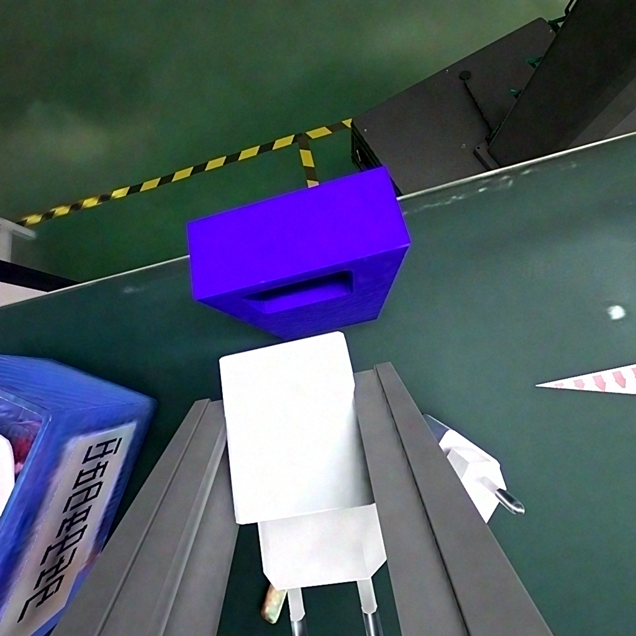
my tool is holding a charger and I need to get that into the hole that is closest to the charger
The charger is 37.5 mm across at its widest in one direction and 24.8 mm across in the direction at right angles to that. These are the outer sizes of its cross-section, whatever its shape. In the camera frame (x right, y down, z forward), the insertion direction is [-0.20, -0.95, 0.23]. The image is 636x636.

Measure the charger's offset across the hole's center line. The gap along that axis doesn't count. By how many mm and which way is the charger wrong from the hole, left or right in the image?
8.0 mm left
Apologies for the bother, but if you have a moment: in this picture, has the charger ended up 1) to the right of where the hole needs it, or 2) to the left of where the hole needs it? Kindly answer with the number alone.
2
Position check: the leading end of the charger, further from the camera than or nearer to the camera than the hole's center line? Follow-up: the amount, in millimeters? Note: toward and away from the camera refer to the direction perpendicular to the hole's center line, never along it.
4.1 mm nearer
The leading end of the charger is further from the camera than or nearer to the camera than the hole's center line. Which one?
Nearer
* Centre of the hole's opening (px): [301, 295]
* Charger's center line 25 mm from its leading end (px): [301, 427]
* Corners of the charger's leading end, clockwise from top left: [215, 357], [342, 329], [345, 340], [250, 361]
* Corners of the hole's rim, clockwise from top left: [237, 297], [352, 268], [353, 293], [265, 314]
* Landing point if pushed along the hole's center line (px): [279, 295]
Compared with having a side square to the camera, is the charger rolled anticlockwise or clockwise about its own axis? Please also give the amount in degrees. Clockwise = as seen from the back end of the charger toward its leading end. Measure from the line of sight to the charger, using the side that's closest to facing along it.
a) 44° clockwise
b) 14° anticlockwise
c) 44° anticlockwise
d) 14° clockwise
b
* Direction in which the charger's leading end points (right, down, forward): [-0.19, -0.95, 0.24]
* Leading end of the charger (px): [288, 348]
